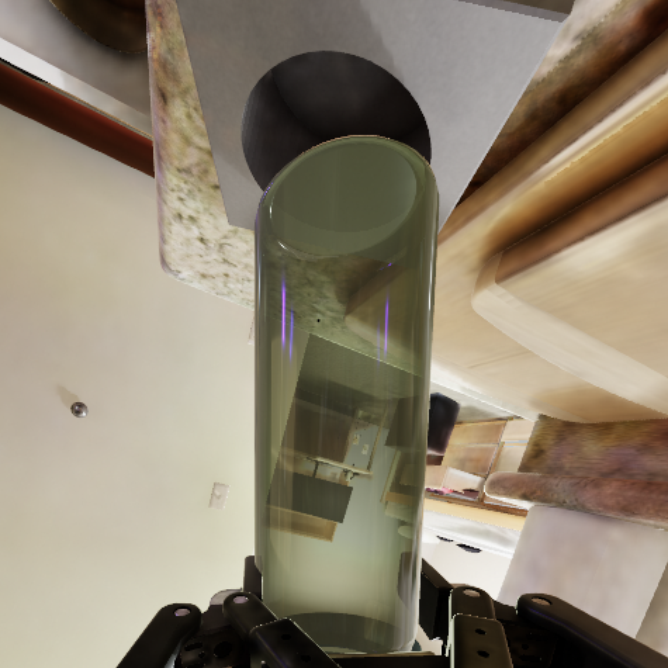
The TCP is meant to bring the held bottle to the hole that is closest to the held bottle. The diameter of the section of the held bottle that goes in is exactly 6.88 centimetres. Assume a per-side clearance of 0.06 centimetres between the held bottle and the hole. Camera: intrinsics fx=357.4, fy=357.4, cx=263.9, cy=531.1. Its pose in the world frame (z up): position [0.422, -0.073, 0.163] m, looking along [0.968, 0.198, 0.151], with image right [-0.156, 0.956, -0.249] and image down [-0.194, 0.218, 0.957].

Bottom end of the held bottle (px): [342, 209]
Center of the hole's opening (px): [332, 164]
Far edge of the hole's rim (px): [318, 228]
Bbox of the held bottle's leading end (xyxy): [263, 129, 429, 260]
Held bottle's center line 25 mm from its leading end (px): [340, 277]
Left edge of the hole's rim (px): [241, 137]
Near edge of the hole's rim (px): [356, 55]
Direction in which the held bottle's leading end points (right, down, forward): [0.00, -0.99, -0.11]
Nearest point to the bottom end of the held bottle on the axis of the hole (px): [324, 195]
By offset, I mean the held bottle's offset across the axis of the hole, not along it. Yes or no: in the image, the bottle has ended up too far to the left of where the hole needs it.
No
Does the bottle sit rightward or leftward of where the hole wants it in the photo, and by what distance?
Rightward, 8.0 mm
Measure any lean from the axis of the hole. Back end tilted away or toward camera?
toward
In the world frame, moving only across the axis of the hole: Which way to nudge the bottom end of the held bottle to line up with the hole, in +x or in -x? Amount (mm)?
2.5 mm -x
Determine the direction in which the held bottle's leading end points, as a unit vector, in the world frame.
[0.09, -0.24, -0.97]
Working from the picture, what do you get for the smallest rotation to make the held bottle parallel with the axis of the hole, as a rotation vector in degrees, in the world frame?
[14, 5, 0]
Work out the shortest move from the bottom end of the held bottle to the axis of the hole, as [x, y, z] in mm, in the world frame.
[-2.5, -8.5, 0.0]
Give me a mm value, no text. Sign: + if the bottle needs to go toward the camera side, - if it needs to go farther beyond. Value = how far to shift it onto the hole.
3.9
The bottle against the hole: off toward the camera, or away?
away
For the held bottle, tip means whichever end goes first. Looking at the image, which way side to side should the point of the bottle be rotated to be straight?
Right
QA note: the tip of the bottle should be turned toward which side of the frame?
Right
